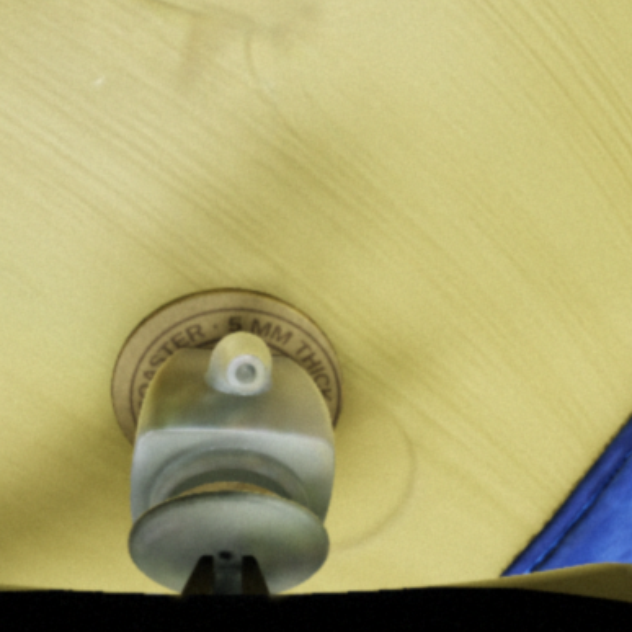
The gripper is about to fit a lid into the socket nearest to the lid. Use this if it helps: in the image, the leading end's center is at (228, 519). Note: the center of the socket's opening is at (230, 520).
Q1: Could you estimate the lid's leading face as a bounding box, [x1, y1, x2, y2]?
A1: [165, 480, 292, 552]

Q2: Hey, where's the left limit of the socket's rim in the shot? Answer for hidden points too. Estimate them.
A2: (162, 519)

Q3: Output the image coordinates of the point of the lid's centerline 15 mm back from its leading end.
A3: (228, 564)

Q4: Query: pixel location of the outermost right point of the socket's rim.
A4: (297, 520)

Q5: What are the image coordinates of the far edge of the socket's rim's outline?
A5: (229, 564)

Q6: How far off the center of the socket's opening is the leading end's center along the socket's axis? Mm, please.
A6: 6 mm

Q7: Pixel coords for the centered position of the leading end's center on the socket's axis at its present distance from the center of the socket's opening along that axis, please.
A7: (229, 535)

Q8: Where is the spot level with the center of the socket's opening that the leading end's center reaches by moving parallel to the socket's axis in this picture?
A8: (229, 505)

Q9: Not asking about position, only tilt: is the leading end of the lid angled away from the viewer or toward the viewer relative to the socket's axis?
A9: Toward

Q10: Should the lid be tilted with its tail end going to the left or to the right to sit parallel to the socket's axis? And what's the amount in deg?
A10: 0°

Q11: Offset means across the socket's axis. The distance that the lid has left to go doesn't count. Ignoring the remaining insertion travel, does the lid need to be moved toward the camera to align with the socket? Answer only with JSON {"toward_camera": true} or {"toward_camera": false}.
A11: {"toward_camera": false}

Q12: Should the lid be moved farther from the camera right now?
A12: Yes
